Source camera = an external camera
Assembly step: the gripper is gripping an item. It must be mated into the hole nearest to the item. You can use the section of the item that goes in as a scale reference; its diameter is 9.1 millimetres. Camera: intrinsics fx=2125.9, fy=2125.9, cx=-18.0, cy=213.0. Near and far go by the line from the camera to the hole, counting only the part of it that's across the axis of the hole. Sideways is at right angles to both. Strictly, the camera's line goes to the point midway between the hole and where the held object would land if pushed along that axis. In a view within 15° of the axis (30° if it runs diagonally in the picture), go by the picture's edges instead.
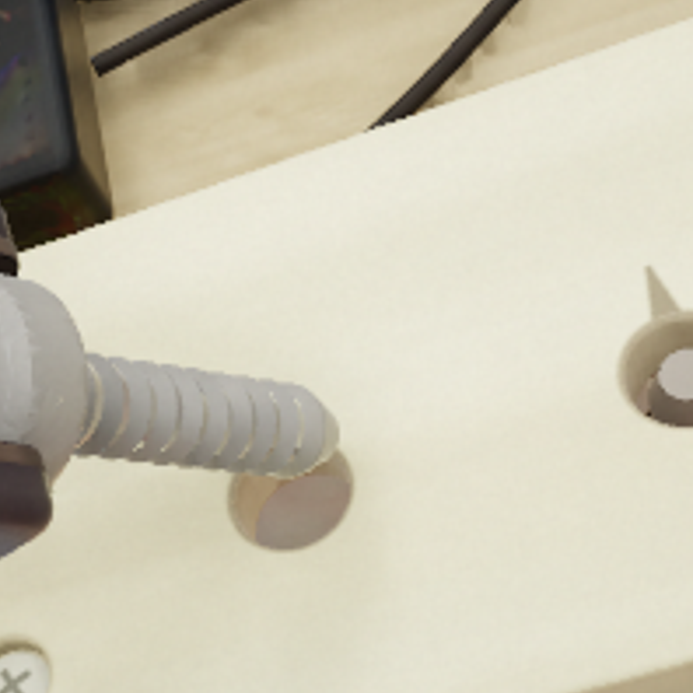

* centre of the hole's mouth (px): [289, 491]
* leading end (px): [316, 434]
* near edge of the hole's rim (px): [317, 538]
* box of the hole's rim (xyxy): [231, 437, 349, 547]
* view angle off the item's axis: 38°
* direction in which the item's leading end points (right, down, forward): [0.73, 0.15, 0.67]
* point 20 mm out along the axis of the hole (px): [229, 397]
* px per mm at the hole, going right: 10.0
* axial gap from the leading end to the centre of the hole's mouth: 9 mm
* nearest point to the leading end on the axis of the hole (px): [263, 450]
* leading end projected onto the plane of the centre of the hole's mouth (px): [341, 476]
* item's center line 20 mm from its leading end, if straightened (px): [255, 331]
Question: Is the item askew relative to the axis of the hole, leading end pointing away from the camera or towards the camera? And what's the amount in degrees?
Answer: 6° away
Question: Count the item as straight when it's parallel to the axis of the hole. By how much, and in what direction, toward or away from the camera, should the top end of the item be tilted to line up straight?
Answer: 6° away from the camera
